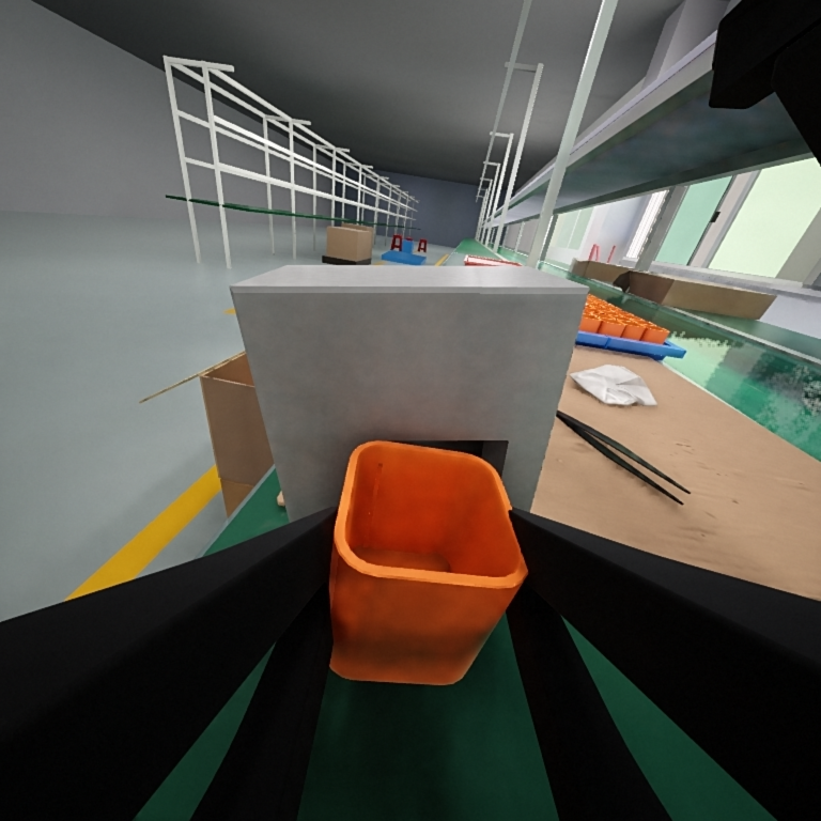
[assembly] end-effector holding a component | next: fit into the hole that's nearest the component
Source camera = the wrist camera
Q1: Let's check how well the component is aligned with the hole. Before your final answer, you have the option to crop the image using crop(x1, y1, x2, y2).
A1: crop(210, 360, 600, 750)
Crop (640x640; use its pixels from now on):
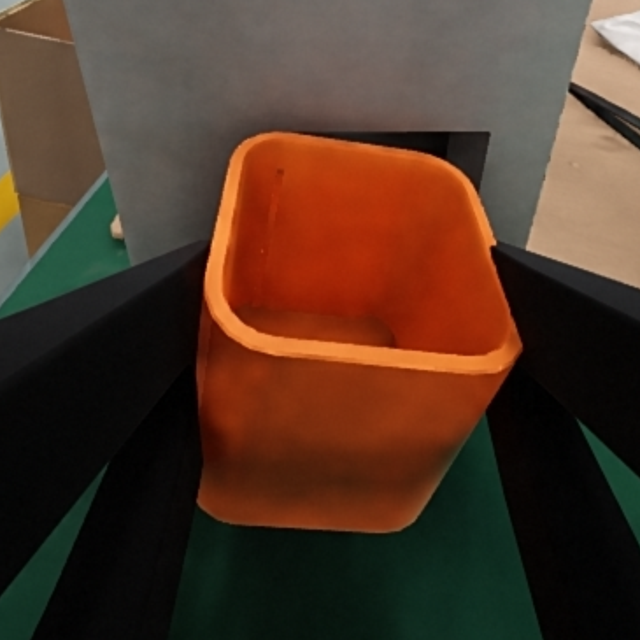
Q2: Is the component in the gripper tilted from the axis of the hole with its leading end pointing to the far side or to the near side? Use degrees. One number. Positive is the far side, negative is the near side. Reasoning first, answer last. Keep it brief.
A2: If it were straight, the component would be seen about 45° from end-on
It's seen about 45° from end-on
Its back end leans 45 - 45 = 0°
Answer: 0
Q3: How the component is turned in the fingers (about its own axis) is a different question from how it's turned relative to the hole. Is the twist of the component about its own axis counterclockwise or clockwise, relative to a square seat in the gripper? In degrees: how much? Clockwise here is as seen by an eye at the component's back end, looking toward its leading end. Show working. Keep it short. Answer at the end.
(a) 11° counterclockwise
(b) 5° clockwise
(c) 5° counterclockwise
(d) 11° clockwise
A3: Across its leading end, its midline runs from (245, 220) to (411, 241)
Square in the fingers, that would run from (244, 232) to (414, 230)
So it's rolled about 11° clockwise
Answer: d
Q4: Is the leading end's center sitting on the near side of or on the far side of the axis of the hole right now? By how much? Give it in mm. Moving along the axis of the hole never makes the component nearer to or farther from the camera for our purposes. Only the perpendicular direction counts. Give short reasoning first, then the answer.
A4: Leading end at (329, 231), hole at (370, 225)
Gap along the axis ≈ 2.3 mm
Pushed straight in, it lands at (329, 220)
Its miss has a component of 7.9 px to the near side
Scale that way ≈ 4.65 px/mm
Offset = 7.9 / 4.65 = 1.7 mm
Answer: Near side, 1.7 mm
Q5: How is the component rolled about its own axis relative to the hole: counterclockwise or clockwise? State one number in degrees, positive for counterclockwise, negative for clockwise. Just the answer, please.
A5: -11
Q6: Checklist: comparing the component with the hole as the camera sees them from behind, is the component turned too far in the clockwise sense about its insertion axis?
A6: Yes
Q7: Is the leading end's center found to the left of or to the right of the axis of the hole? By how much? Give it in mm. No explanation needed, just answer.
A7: Left, 6.4 mm
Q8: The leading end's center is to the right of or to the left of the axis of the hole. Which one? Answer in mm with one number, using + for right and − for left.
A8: -6.4
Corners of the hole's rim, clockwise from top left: (259, 132), (491, 131), (458, 300), (271, 302)
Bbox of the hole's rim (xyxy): [259, 131, 491, 302]
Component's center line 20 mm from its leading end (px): (333, 352)
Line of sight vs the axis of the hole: 45°
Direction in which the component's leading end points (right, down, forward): [-0.02, -0.49, 0.87]
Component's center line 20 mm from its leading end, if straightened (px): (333, 353)
